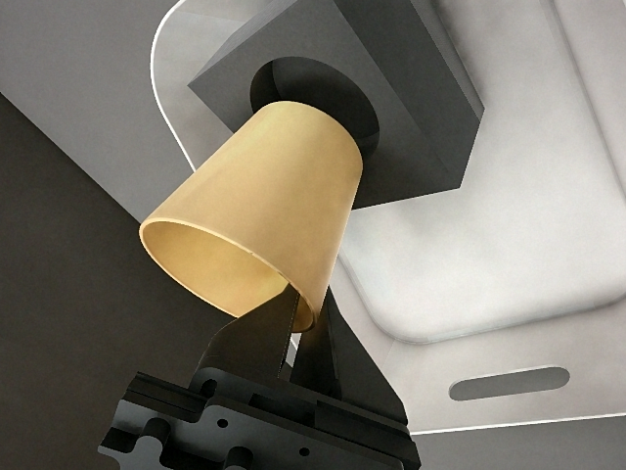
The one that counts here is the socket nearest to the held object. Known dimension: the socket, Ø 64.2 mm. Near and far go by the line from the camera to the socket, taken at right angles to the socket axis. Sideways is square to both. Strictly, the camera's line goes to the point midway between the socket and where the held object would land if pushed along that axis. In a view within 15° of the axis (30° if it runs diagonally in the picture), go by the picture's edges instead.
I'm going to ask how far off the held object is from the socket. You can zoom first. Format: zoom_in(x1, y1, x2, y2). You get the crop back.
zoom_in(150, 0, 540, 390)
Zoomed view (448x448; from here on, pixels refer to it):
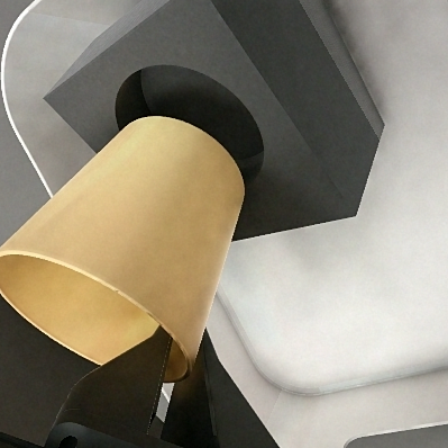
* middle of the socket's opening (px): (187, 138)
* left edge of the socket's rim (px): (117, 94)
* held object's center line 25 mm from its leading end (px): (154, 215)
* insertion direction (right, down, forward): [0.39, -0.78, 0.49]
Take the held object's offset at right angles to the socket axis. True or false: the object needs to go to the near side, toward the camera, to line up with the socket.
True
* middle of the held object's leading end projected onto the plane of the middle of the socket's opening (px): (187, 161)
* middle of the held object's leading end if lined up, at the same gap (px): (180, 149)
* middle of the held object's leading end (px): (180, 172)
